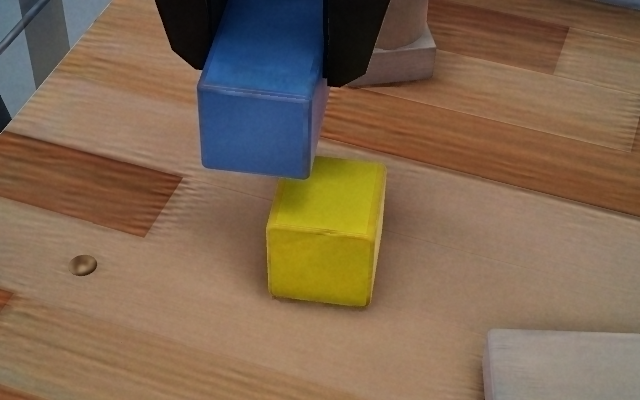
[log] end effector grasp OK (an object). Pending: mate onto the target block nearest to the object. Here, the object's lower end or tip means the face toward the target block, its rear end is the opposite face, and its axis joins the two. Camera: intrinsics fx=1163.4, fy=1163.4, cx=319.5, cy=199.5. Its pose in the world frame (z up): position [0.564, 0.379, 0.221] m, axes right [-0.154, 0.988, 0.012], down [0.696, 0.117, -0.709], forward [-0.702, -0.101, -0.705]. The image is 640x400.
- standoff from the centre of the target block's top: 12.1 mm

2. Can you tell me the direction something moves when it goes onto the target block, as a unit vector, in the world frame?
[0.00, 0.00, -1.00]
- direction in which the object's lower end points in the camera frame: [-0.02, 0.71, 0.70]
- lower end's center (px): (275, 103)

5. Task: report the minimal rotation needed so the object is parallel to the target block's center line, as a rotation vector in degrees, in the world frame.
[0, 0, 0]

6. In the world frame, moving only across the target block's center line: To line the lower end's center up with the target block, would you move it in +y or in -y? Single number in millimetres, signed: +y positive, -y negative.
18.5

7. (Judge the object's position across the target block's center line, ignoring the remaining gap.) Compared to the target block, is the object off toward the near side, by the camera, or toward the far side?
Toward the far side, 23.4 mm.

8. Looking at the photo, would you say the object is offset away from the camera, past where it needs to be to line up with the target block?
Yes
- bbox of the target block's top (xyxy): [265, 149, 387, 239]
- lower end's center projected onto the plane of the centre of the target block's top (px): (275, 136)

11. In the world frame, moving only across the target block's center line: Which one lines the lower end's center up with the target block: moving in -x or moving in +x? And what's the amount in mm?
+x, 20.6 mm
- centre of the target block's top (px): (328, 192)

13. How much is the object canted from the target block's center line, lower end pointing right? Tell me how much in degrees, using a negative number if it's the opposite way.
-0.5
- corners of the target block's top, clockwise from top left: (285, 149), (387, 161), (374, 239), (265, 225)
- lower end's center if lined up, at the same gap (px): (328, 160)
